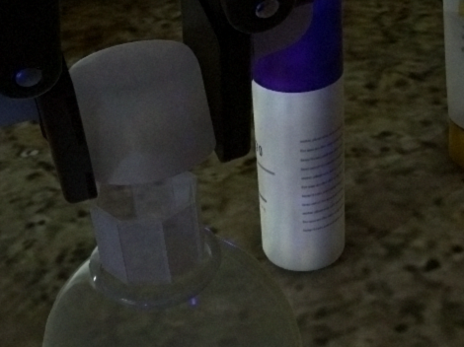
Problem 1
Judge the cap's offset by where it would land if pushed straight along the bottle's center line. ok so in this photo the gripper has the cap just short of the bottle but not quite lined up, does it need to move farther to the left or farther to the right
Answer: farther to the left
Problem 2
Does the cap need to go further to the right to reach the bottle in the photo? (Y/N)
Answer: N
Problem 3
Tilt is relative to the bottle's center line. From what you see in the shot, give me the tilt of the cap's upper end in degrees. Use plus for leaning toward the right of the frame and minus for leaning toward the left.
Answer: -2°
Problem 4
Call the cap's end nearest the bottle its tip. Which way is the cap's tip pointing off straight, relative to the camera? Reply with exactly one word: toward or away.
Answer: toward
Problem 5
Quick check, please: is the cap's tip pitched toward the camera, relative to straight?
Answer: Yes
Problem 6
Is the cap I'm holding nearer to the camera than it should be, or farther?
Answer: It's farther than it should be.
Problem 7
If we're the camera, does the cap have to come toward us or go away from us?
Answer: toward us
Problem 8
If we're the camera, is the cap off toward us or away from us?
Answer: away from us
